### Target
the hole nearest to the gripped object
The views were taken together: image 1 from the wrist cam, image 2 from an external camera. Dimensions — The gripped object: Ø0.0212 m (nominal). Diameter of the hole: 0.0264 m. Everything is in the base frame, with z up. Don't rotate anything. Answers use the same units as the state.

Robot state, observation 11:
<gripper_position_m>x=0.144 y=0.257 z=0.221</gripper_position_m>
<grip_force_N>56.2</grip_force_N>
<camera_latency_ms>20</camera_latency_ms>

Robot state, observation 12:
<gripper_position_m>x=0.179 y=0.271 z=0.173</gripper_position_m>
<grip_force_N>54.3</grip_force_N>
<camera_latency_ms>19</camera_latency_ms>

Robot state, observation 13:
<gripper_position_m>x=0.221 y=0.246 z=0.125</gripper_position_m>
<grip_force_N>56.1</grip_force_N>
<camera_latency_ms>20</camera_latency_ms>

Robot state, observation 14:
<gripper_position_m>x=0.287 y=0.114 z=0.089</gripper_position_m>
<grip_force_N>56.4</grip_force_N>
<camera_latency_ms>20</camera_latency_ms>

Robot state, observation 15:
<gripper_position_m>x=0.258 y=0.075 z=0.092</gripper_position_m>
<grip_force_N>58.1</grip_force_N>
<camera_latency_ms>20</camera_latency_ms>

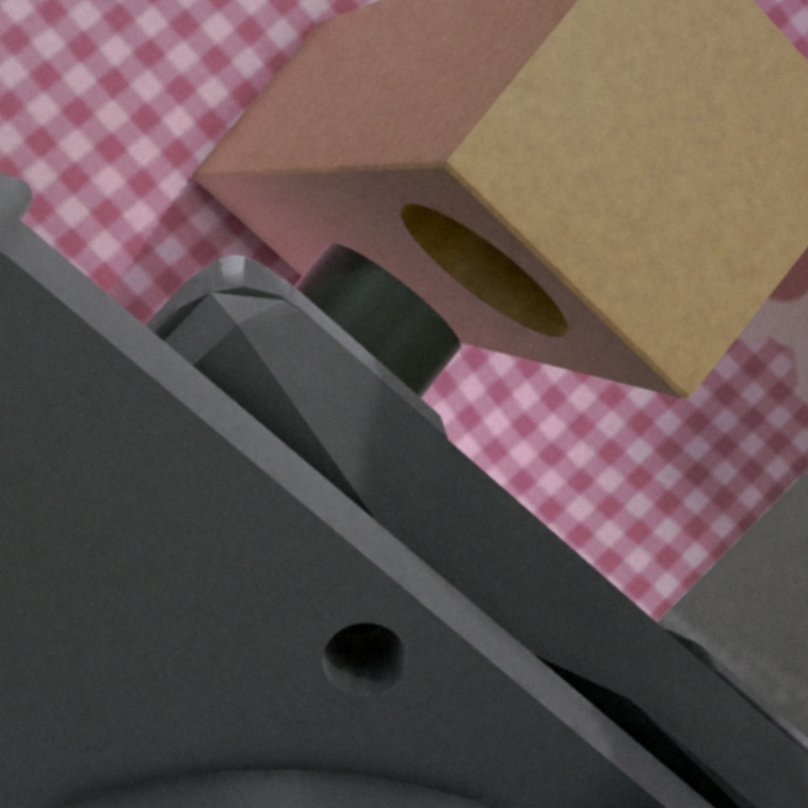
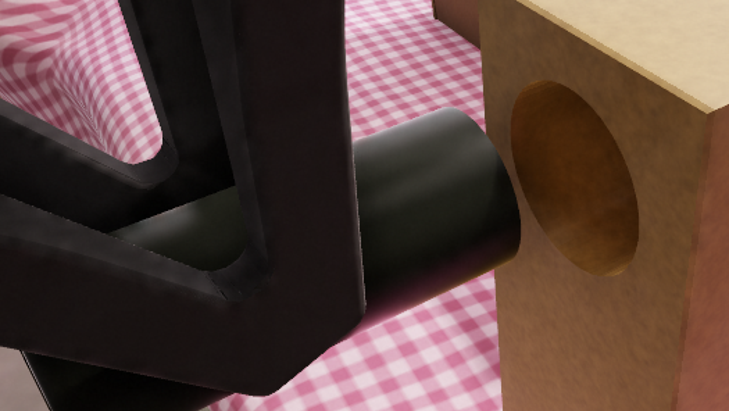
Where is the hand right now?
x=0.258 y=0.075 z=0.092
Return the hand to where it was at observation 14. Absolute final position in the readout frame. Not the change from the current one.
x=0.287 y=0.114 z=0.089
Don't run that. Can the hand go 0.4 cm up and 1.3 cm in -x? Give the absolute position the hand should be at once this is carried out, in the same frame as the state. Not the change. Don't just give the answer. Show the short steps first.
Now at x=0.258 y=0.075 z=0.092
Move by x=-0.013 y=0.000 z=0.004
x: 0.258 - 0.013 = 0.245
y: 0.075 + 0.000 = 0.075
z: 0.092 + 0.004 = 0.096
So: x=0.245 y=0.075 z=0.096
